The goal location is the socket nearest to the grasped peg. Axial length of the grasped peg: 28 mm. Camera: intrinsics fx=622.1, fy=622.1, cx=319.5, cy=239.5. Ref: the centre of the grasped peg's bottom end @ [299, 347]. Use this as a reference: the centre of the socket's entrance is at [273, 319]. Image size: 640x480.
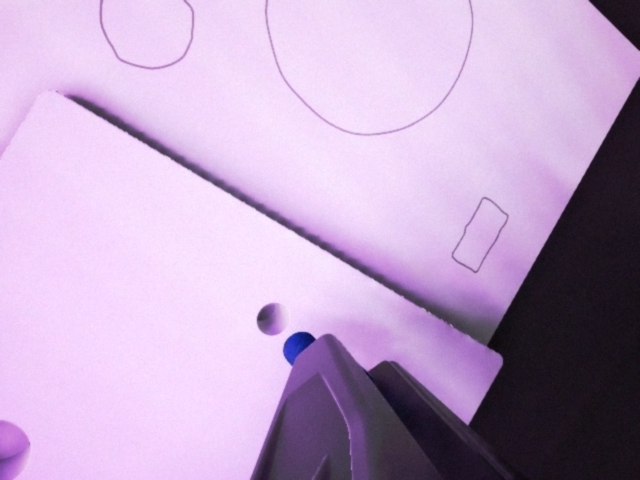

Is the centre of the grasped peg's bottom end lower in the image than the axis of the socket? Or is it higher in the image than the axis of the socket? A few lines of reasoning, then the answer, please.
Leading end at [299, 347], socket at [273, 319]
Gap along the axis ≈ 26.3 mm
Pushed straight in, it lands at [268, 315]
Its miss has a component of 4.6 px up in the image
Scale that way ≈ 3.63 px/mm
Offset = 4.6 / 3.63 = 1.3 mm
Answer: higher
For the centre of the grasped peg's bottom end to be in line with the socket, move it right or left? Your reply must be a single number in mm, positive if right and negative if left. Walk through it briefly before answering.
Leading end at [299, 347], socket at [273, 319]
Gap along the axis ≈ 26.3 mm
Pushed straight in, it lands at [268, 315]
Its miss has a component of 5.5 px left
Scale that way ≈ 3.66 px/mm
Offset = 5.5 / 3.66 = 1.5 mm
Answer: 1.5
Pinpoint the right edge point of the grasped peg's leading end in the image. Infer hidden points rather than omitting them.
[315, 345]
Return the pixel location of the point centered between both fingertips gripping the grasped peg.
[344, 357]
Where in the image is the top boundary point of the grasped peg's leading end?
[299, 330]
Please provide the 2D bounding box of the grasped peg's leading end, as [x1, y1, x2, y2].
[282, 330, 315, 364]
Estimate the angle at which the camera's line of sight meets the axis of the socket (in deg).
23°
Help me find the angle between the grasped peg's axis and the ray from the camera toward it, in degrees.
27°
